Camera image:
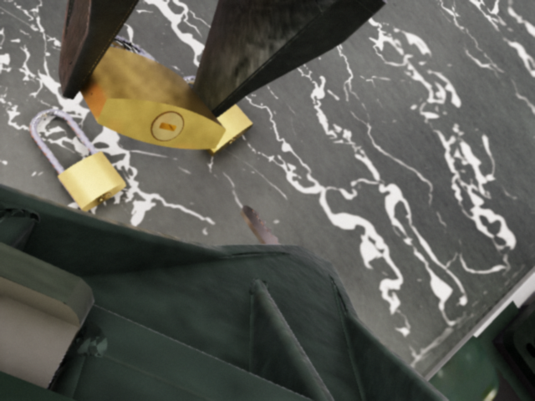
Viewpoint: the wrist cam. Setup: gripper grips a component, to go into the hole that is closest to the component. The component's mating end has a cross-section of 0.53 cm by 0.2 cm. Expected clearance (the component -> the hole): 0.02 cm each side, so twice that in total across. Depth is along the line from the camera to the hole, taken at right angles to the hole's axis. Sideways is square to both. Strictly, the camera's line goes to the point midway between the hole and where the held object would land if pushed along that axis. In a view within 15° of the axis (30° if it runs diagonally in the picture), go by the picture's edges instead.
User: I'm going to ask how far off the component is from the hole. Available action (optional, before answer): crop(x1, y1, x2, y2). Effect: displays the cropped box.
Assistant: crop(150, 100, 340, 290)
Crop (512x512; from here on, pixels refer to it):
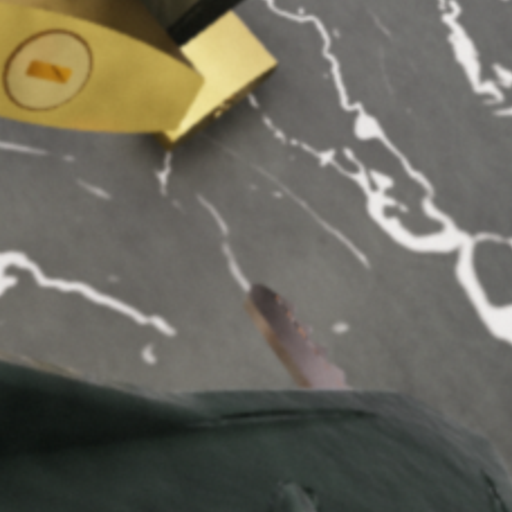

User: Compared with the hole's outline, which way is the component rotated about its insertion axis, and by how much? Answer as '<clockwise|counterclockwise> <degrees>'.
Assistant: counterclockwise 14

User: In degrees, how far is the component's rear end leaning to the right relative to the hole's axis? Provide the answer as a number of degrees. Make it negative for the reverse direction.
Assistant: -1

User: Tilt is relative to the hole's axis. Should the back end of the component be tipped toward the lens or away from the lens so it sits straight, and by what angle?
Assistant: Away from the lens, 2°

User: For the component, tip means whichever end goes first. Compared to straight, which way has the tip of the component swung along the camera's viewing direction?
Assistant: Away from the camera

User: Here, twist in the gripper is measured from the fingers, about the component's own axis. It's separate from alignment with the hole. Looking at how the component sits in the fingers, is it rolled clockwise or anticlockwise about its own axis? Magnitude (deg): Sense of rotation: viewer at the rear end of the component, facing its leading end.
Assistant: 15° anticlockwise

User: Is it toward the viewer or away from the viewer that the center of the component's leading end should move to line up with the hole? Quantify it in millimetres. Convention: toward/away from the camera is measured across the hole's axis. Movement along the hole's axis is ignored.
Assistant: 4 mm toward

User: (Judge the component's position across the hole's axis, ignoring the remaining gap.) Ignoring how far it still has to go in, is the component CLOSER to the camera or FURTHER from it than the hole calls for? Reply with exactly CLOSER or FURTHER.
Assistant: FURTHER
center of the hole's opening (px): [49, 72]
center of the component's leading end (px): [252, 289]
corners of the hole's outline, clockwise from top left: [31, 59], [73, 68], [66, 84], [23, 75]
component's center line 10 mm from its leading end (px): [296, 350]
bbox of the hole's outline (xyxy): [23, 59, 73, 84]
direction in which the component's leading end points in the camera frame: [-0.49, -0.62, 0.61]

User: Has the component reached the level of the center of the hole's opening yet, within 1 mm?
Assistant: no
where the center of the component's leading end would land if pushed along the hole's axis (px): [90, 74]
